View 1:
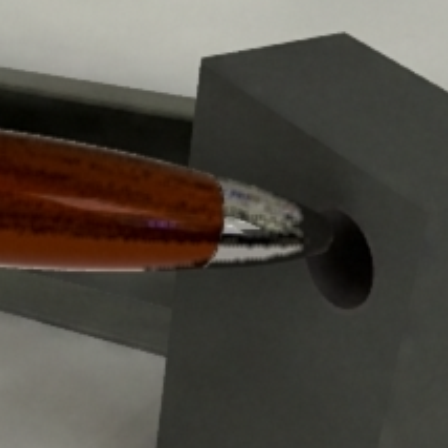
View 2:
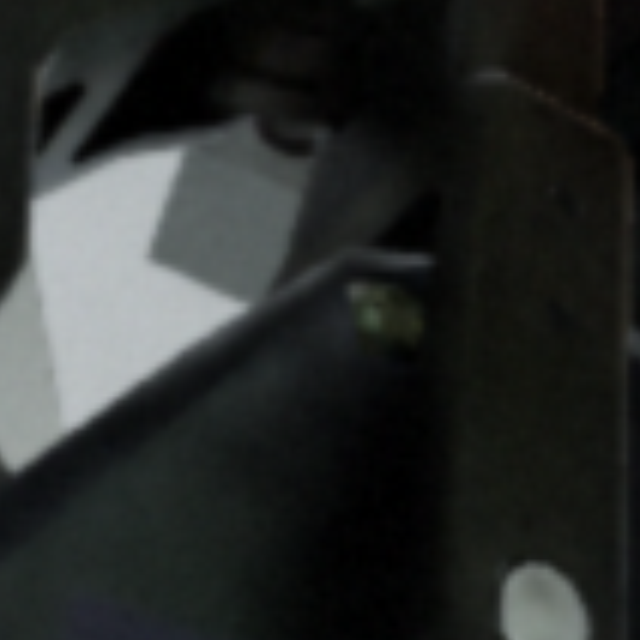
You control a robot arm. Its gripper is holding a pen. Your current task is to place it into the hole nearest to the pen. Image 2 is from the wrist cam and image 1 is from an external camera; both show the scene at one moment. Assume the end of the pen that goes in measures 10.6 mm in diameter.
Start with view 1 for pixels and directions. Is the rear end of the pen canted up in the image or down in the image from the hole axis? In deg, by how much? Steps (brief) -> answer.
Leading end at [326, 235]
30 mm back along its center line: [68, 206]
If it were straight, that would be at [94, 305]
The difference has a component of 103.5 px up in the image
At about 10.19 px/mm, that's 103.5 / 10.19 = 10.2 mm
Its rear end leans asin(10.2 / 30) = 20° that way, so its leading end points down in the image
=> 20 degrees up
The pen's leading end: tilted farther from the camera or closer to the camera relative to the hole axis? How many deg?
6 degrees closer
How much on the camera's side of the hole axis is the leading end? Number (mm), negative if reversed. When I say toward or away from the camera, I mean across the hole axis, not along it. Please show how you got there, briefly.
View 1: leading end at [326, 235], hole at [338, 259]
View 2: leading end at [285, 128], hole at [293, 129]
Let g be the gap along the axis, d the offset away from view 1's camera, and s the offset downward in view 1
s ≈ -3.0 mm
In view 1 it looks 0.5 mm out along the axis: 0.78 g + 0.62 d + 0.01 s = 0.5
In view 2 it looks -1.1 mm across the axis (right is positive): 0.83 d - 0.57 s = -1.1
Solving: g = 3.4 mm, d = -3.4 mm
=> 3.4
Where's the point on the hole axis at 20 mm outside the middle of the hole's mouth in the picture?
[196, 304]
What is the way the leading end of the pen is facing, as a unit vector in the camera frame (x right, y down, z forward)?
[0.87, 0.09, 0.49]
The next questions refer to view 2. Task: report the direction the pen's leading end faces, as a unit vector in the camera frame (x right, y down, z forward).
[-0.57, 0.48, 0.67]
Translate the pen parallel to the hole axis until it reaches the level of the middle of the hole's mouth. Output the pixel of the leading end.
[278, 144]
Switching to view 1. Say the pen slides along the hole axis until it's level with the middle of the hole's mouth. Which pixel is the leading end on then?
[348, 228]
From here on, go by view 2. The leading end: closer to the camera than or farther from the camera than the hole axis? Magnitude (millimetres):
4.3 mm closer
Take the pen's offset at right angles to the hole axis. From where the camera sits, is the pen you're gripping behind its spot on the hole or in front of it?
In front
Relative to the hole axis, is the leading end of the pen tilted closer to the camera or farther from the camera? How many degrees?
14 degrees farther
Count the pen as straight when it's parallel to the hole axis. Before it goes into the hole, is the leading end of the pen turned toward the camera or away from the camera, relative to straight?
away
